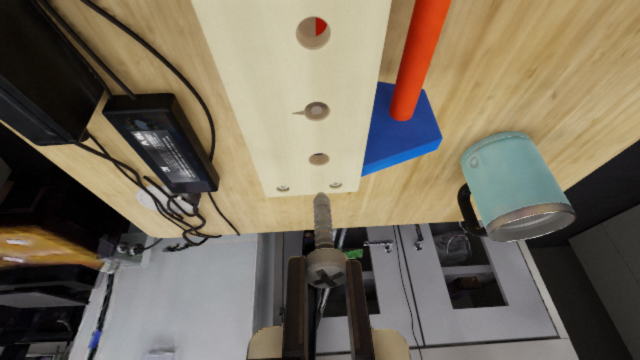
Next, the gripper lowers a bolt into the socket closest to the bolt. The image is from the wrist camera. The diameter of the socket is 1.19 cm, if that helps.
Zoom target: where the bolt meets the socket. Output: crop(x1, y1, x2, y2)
crop(270, 110, 420, 260)
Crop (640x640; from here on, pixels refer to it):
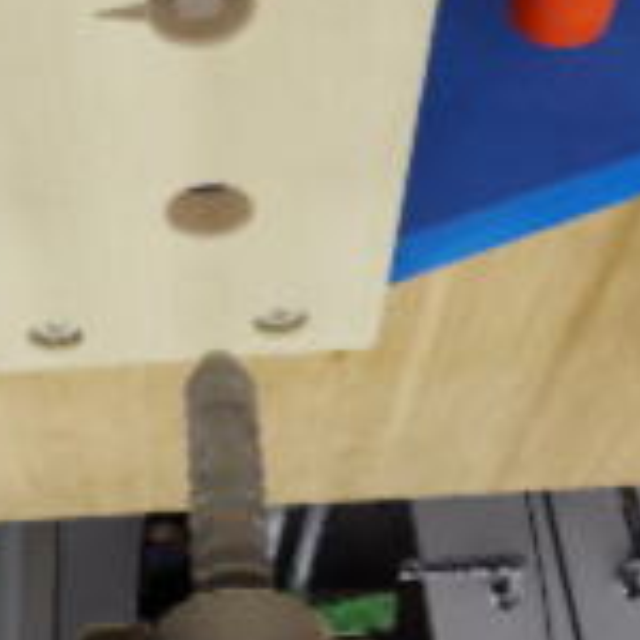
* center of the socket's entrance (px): [209, 212]
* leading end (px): [218, 366]
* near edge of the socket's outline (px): [207, 186]
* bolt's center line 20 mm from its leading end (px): [226, 484]
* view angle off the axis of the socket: 54°
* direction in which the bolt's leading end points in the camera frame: [-0.05, -0.65, 0.76]
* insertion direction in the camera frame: [-0.06, -0.84, 0.53]
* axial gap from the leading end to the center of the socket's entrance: 27.9 mm
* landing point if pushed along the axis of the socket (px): [205, 194]
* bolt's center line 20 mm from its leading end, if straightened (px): [228, 511]

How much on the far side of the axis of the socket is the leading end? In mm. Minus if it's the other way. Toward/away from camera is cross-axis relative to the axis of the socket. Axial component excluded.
-4.5

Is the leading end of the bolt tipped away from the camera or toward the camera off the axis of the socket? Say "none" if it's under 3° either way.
away

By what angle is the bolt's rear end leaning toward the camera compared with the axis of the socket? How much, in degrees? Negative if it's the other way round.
17
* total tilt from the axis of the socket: 17°
